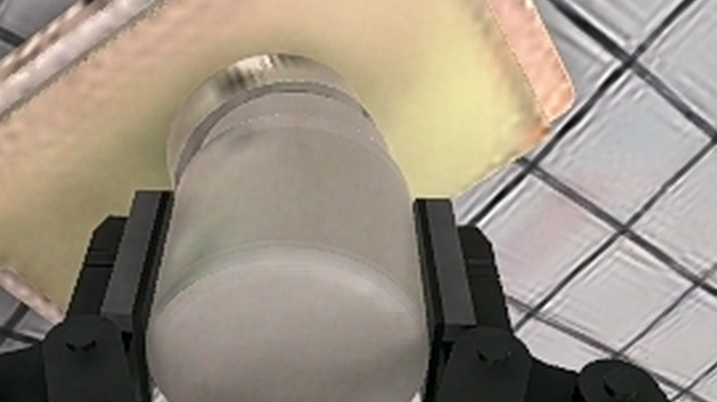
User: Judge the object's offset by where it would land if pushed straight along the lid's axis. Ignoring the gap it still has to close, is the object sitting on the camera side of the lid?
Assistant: Yes
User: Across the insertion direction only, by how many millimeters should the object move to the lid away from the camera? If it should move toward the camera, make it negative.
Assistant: +3.5 mm
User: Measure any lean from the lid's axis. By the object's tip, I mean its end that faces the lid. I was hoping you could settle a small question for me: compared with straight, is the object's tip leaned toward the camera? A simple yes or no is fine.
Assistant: No
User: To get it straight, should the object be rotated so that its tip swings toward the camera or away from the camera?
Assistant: Toward the camera
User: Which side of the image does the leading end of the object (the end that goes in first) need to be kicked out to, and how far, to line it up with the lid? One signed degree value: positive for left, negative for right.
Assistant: 15.3°
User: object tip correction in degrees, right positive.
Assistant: -15.3
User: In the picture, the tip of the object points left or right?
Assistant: right
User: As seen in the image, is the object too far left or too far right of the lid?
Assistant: Too far right
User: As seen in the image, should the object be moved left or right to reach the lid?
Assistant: Left
